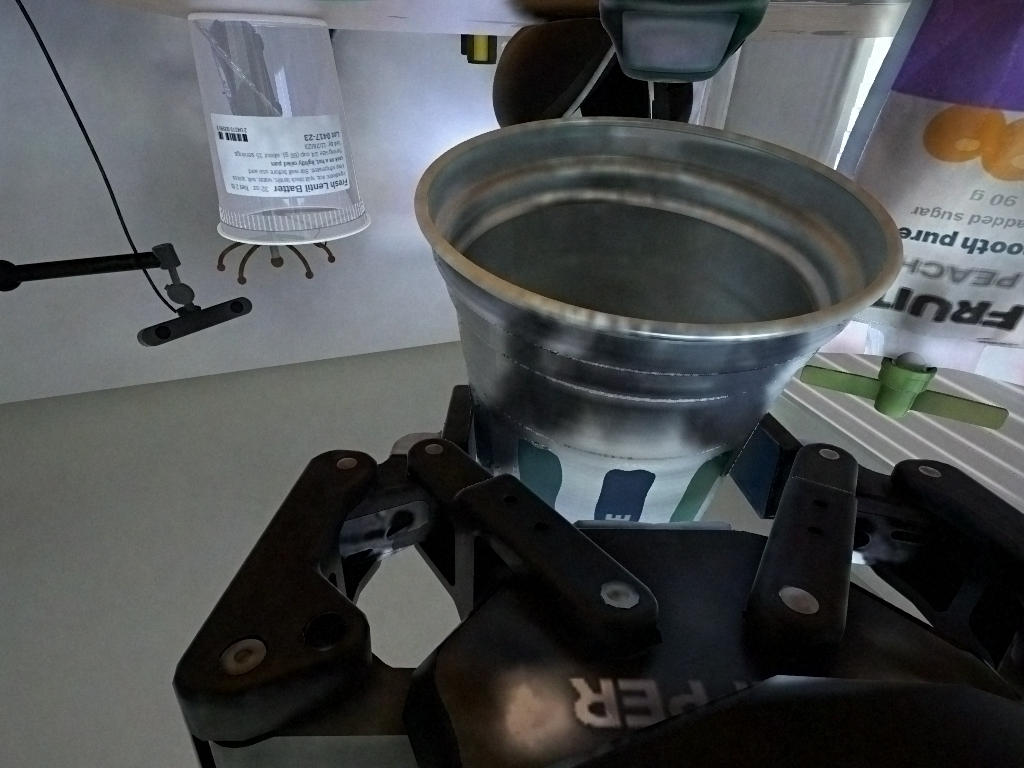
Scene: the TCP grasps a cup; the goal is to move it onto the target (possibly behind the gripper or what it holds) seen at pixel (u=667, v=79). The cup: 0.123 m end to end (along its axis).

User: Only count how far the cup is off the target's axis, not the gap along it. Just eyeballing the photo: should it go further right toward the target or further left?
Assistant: It should go further right.

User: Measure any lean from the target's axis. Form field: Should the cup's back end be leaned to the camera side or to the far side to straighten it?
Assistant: The back end should be leaned 12° to the camera side.

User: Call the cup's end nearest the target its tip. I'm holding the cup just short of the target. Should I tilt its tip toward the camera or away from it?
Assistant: Away from the camera.

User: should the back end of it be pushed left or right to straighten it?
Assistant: right

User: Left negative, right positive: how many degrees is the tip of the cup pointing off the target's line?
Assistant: 3°

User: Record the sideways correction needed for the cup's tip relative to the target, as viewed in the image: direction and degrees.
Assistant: Left, 3°
